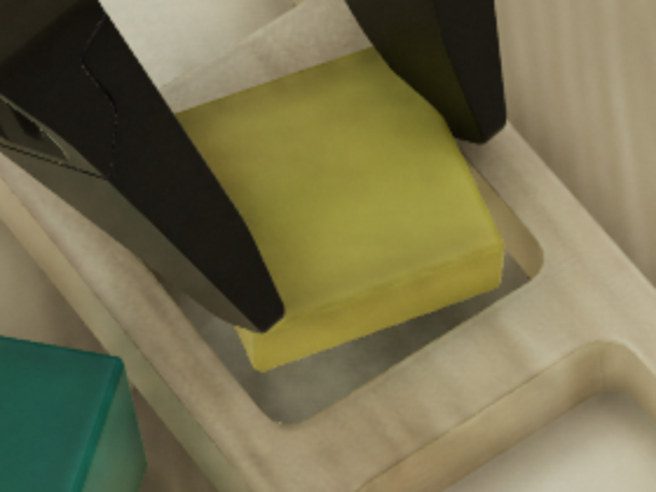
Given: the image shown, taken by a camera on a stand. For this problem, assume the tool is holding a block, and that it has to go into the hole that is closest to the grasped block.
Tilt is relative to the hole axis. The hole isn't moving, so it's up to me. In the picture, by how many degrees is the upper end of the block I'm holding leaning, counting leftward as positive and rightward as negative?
-6°
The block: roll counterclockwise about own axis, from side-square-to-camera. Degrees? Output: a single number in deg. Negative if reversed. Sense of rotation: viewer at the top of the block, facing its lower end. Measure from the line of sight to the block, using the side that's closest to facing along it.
+25
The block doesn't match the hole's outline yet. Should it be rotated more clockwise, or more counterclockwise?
It should be rotated more counterclockwise.
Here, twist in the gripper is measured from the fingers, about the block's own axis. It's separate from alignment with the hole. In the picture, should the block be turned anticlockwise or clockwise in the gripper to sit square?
anticlockwise
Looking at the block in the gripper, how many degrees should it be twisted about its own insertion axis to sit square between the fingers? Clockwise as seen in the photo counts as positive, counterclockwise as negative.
-22°
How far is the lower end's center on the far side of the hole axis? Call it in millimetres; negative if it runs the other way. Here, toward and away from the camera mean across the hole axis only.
-1
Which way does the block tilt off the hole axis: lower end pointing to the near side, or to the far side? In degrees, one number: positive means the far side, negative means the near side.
+6
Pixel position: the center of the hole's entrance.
(328, 237)
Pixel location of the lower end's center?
(330, 224)
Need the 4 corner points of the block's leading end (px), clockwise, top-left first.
(157, 160), (401, 77), (503, 289), (256, 377)
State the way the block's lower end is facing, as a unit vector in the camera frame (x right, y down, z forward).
[-0.09, 0.51, 0.86]
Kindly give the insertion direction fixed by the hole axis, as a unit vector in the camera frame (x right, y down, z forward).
[0.03, 0.57, 0.82]
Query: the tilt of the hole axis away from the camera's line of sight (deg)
34 deg
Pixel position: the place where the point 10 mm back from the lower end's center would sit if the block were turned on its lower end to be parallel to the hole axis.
(322, 178)
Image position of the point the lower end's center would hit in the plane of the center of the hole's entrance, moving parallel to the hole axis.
(333, 241)
